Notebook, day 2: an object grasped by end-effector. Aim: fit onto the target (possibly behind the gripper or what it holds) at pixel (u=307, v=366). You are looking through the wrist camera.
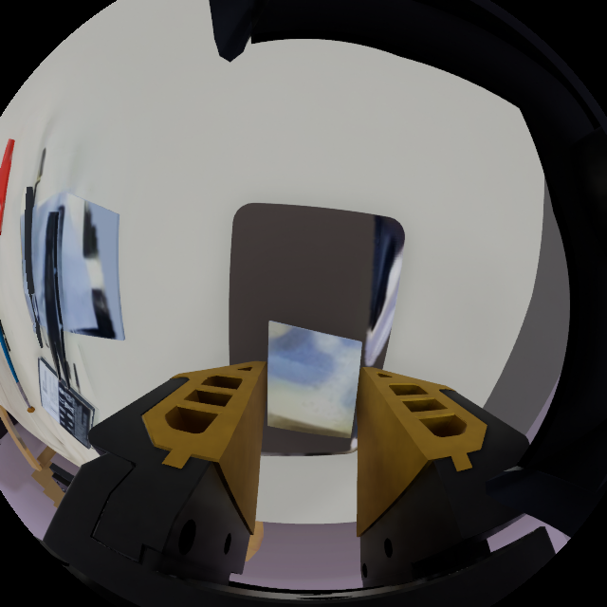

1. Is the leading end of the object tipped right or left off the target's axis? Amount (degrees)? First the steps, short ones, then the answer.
Leading end at [311, 381]
10 mm back along its center line: [312, 389]
If it were straight, that would be at [313, 397]
The difference has a component of 0.0 px left
At about 2.72 px/mm, that's 0.0 / 2.72 = 0.0 mm
Its rear end leans asin(0.0 / 10) = 0° that way
Final answer: 0°

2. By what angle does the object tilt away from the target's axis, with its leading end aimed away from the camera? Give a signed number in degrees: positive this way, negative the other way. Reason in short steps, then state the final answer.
If it were straight, the object would be seen about 35° from end-on
It's seen about 17° from end-on
Its rear end leans 35 - 17 = 18° toward the camera, so its leading end points away from the camera
Final answer: +18

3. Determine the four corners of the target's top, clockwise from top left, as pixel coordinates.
[225, 202], [410, 219], [357, 457], [236, 454]

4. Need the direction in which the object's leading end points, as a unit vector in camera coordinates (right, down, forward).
[0.00, 0.03, 1.00]

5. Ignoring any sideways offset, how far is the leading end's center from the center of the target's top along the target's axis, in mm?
11.3 mm

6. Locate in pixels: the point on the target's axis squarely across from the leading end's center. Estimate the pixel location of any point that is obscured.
[309, 380]

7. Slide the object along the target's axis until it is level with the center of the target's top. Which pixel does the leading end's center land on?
[309, 367]

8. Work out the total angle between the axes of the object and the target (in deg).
19°
